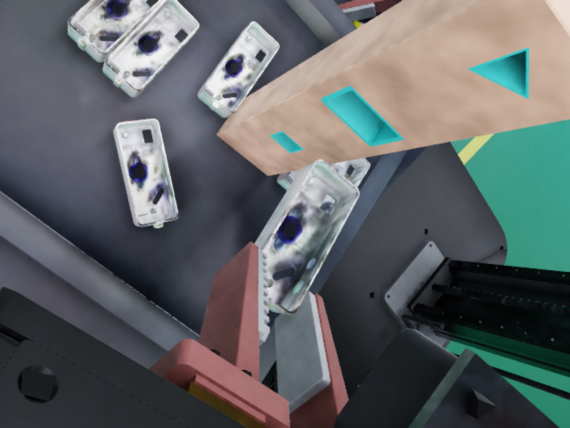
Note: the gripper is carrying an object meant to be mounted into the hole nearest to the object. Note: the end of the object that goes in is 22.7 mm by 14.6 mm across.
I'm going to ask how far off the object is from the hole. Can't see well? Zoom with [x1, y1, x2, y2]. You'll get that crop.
[160, 30, 460, 330]
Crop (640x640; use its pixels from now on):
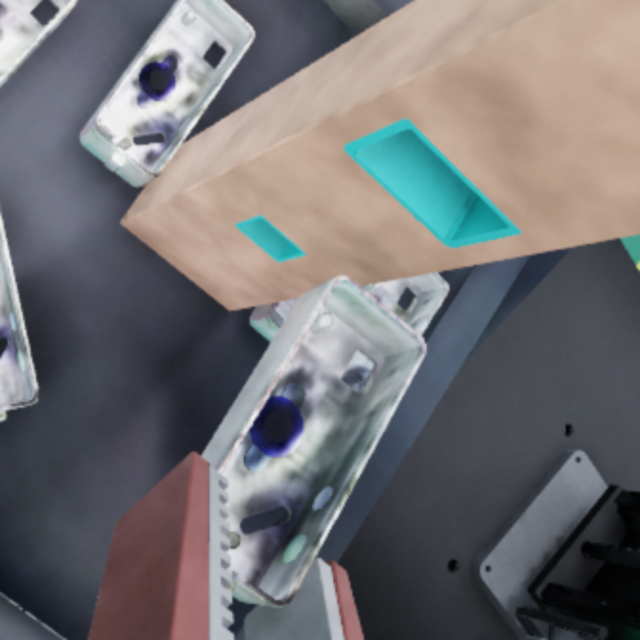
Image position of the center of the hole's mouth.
[429, 189]
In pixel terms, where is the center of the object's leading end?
[369, 310]
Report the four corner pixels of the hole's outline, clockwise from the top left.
[351, 152], [409, 127], [510, 227], [446, 241]
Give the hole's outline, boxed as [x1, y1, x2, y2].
[351, 127, 510, 241]
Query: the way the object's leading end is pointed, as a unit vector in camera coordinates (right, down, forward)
[0.49, -0.80, 0.34]
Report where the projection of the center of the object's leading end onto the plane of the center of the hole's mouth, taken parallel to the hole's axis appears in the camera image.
[419, 226]
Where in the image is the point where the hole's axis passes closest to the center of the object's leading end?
[376, 278]
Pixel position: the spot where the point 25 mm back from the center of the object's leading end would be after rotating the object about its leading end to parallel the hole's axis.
[304, 421]
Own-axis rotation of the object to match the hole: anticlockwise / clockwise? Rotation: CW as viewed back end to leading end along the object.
clockwise
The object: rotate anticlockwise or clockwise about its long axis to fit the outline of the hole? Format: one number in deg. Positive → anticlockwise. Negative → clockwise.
-7
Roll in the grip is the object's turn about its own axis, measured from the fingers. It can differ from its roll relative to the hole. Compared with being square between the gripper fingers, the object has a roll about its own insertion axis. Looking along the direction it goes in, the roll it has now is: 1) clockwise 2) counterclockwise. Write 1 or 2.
2
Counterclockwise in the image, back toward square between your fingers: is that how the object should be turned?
No
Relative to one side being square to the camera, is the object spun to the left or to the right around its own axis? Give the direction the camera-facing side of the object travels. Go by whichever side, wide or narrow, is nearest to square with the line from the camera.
right
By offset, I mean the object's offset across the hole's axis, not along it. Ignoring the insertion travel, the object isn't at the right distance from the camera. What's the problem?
It's too far from the camera.
